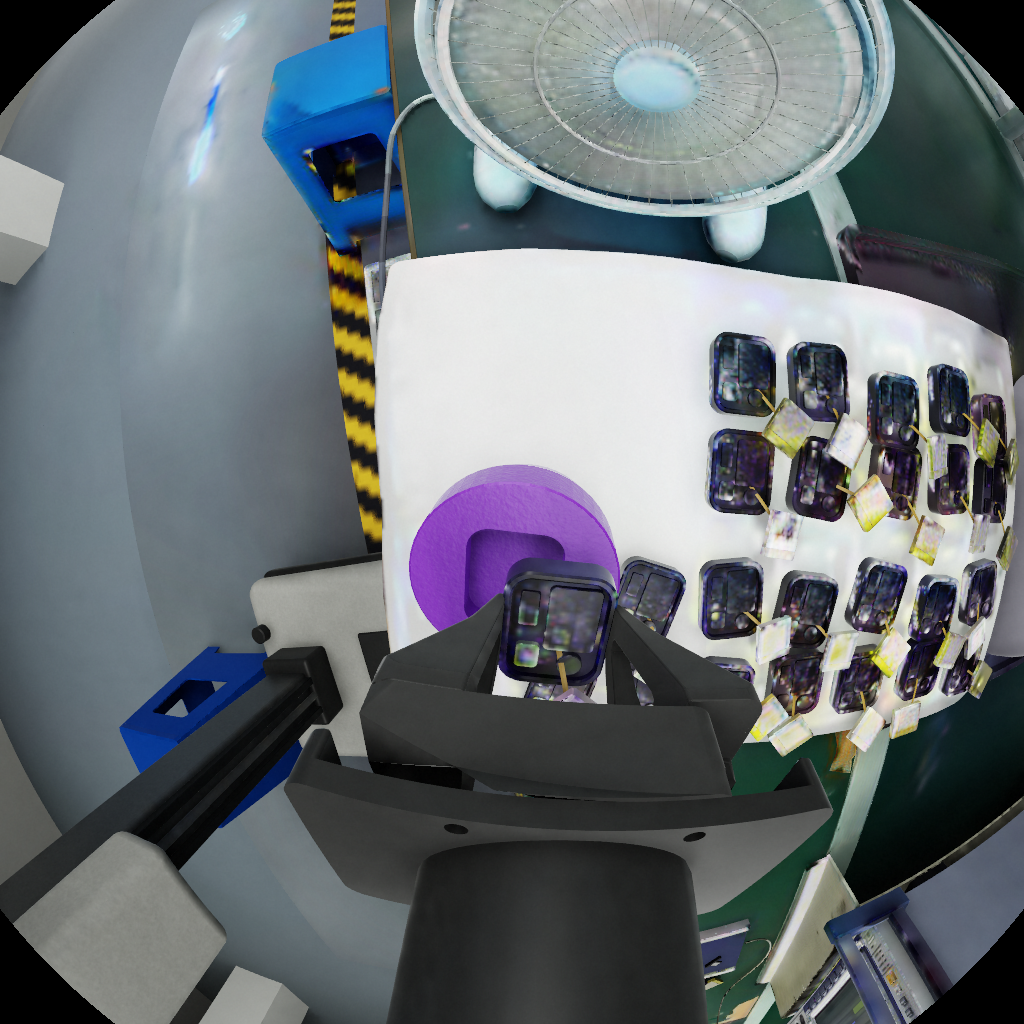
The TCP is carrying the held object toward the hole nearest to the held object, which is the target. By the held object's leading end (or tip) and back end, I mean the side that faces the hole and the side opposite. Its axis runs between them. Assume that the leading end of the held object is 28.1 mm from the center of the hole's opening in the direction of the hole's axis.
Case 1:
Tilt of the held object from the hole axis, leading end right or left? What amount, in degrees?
Left, 1°
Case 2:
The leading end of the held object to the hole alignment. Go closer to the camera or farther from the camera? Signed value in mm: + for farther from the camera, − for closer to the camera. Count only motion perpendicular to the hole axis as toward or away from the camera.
+5
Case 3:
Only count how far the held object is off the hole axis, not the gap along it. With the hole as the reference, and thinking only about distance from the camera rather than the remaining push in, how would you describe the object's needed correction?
Further from the camera
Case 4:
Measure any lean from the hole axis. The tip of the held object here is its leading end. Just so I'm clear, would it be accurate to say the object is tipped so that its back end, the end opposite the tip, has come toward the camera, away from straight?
Yes
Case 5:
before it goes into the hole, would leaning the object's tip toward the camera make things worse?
no
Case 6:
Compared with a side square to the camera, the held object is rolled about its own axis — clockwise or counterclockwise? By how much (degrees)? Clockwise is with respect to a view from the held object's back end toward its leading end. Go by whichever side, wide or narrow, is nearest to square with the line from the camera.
Clockwise, 8°
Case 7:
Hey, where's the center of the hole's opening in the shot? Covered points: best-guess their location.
x=512, y=584
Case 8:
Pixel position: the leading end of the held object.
x=555, y=616
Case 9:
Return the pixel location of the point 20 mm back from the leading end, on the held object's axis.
x=555, y=647
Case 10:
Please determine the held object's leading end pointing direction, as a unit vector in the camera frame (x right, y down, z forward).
[0.08, -0.34, 0.94]
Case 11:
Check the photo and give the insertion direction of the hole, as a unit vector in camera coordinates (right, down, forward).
[0.10, -0.39, 0.91]
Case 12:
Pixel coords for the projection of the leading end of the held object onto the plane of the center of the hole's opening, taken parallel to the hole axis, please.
x=556, y=578
